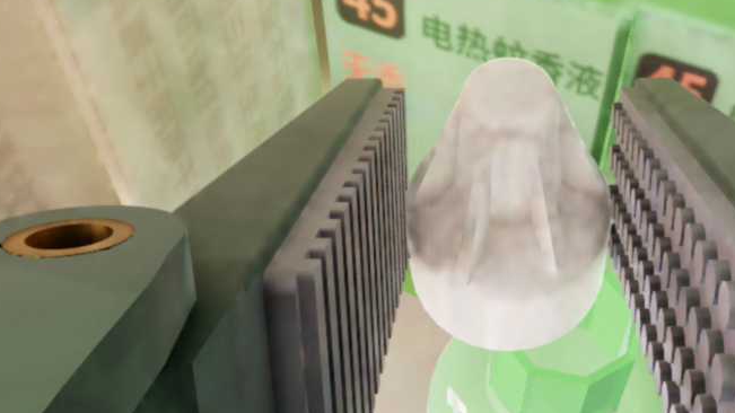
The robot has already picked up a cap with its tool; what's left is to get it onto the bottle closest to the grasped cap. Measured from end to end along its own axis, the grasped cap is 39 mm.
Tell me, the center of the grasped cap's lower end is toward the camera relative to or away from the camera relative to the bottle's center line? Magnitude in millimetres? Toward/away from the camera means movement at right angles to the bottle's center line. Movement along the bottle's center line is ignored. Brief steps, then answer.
Lower end at (507,261), bottle at (570,320)
Gap along the axis ≈ 5.3 mm
Pushed straight on, it lands at (504,283)
Its miss has a component of 25.2 px away from the camera
Scale that way ≈ 5.82 px/mm
Offset = 25.2 / 5.82 = 4.3 mm
=> Away, 4.3 mm
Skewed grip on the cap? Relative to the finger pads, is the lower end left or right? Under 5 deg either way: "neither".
neither
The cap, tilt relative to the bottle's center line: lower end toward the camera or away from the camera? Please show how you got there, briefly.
Lower end at (507,261)
30 mm back along its center line: (508,141)
If it were straight, that would be at (526,109)
The difference has a component of 31.9 px toward the camera
At about 6.57 px/mm, that's 31.9 / 6.57 = 4.9 mm
Its rear end leans asin(4.9 / 30) = 9° that way, so its lower end points away from the camera
=> Away
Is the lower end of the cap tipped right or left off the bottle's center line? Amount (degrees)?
Right, 2 deg
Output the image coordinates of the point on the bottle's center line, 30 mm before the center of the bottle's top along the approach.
(603,183)
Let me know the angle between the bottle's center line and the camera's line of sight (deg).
33 deg
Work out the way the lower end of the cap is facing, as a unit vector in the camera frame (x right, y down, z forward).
[0.01, 0.40, 0.92]
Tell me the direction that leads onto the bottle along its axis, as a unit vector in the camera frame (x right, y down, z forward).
[-0.05, 0.54, 0.84]
